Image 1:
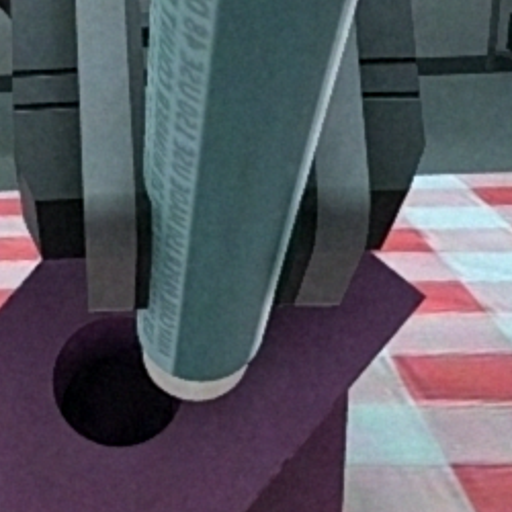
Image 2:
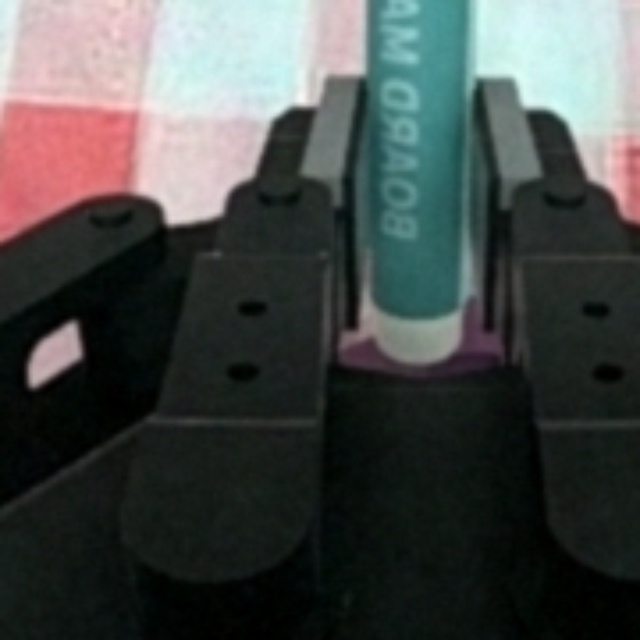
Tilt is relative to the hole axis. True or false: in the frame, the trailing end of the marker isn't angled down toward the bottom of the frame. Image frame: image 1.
True

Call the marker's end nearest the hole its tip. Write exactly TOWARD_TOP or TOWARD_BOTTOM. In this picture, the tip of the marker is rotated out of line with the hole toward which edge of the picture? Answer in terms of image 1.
TOWARD_BOTTOM

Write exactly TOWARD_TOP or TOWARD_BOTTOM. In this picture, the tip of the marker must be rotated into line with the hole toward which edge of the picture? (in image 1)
TOWARD_TOP

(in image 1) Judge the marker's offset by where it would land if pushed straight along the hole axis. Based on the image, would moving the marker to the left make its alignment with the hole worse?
No

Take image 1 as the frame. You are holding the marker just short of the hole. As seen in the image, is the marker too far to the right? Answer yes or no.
Yes

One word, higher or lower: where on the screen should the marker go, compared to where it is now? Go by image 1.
lower

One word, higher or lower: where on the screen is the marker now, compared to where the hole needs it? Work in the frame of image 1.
higher

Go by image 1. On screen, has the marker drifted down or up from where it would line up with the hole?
Up
